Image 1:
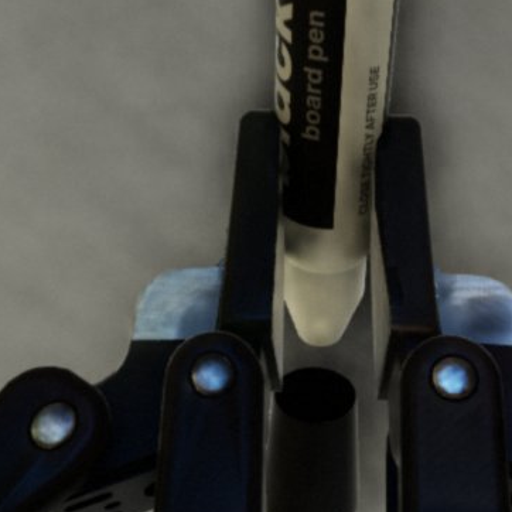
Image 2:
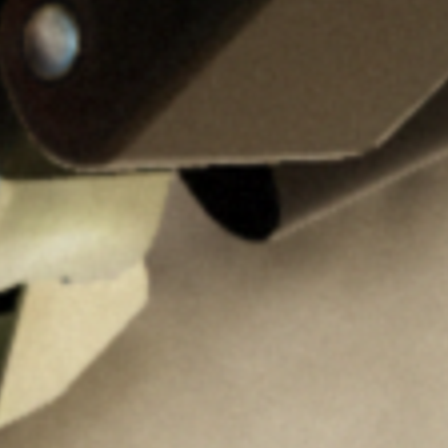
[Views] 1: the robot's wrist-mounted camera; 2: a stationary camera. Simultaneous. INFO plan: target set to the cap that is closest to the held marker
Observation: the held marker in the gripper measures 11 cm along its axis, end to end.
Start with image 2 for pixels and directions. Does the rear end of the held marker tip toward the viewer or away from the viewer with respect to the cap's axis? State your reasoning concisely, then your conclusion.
If it were straight, the held marker would be seen about 65° from end-on
It's seen about 60° from end-on
Its rear end leans 65 - 60 = 5° toward the viewer, so its leading end points away from the viewer
Final answer: Toward
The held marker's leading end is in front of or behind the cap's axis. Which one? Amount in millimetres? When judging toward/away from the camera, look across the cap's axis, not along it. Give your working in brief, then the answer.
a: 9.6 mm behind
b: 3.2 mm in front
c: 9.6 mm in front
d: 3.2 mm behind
Image 2: leading end at [114, 262], cap at [221, 156]
Image 1: leading end at [320, 330], cap at [314, 395]
Let g be the gap along the axis, d the offset away from image 2's camera, and s the offset downward in image 2
s ≈ 2.7 mm
In image 2 it looks 11.1 mm out along the axis: 0.89 g + 0.45 d = 11.1
In image 1 it looks 0.3 mm across the axis (right is positive): 0.7 d - 0.72 s = 0.3
Solving: g = 10.9 mm, d = 3.2 mm
Final answer: d
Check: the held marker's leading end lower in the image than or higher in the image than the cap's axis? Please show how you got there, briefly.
Leading end at [114, 262], cap at [221, 156]
Gap along the axis ≈ 10.8 mm
Pushed straight in, it lands at [223, 195]
Its miss has a component of 35.0 px toward the bottom of the picture
Scale that way ≈ 13.06 px/mm
Offset = 35.0 / 13.06 = 2.7 mm
Final answer: Lower
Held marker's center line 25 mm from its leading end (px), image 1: [326, 214]
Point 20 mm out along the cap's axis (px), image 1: [320, 299]
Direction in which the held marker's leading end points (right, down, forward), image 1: [-0.05, 0.89, 0.46]
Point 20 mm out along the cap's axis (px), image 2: [16, 280]
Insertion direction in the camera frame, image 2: [0.79, -0.47, 0.39]
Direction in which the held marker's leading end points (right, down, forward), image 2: [0.80, -0.37, 0.47]
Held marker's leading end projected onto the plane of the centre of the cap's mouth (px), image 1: [317, 380]
